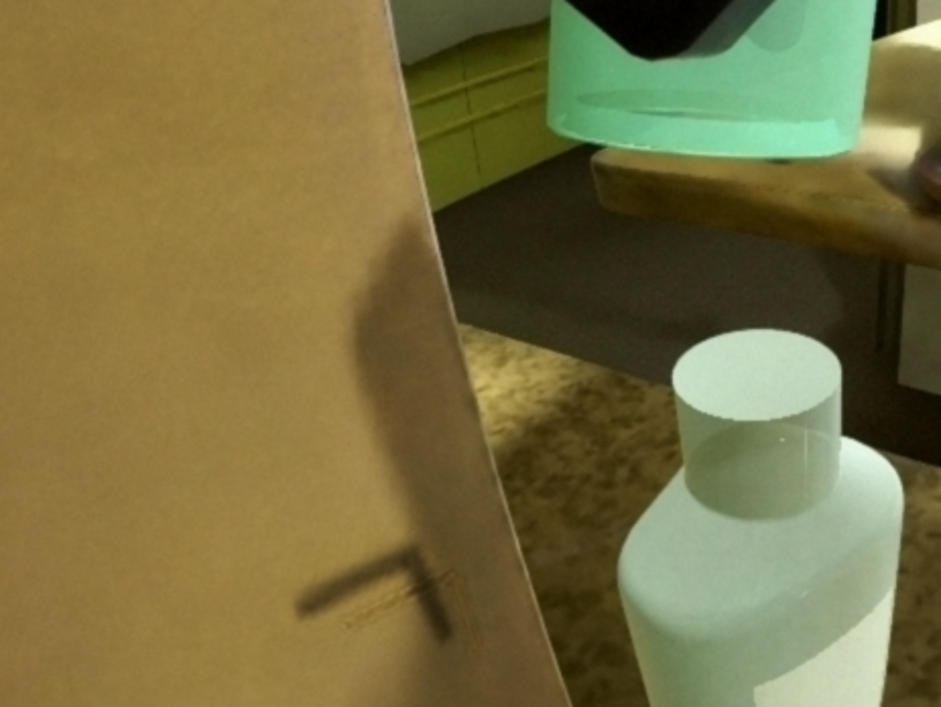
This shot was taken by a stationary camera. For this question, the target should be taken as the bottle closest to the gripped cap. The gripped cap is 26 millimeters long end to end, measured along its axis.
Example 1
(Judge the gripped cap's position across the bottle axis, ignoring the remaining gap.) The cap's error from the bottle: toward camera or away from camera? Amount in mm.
Toward camera, 13 mm.
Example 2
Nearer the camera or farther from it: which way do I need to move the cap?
Farther from it.
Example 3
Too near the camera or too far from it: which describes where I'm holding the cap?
Too near the camera.
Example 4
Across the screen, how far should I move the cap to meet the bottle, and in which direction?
4 mm to the right
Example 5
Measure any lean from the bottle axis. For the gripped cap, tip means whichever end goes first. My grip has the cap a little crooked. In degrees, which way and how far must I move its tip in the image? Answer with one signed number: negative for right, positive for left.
-7.3°
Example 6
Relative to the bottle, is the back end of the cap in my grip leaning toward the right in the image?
Yes
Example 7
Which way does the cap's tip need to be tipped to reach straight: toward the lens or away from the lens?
Away from the lens, by 6.7°.
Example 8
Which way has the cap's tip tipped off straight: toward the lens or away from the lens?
Toward the lens, by 6.7°.
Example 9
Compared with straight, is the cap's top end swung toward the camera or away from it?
The top end is swung away from the camera.
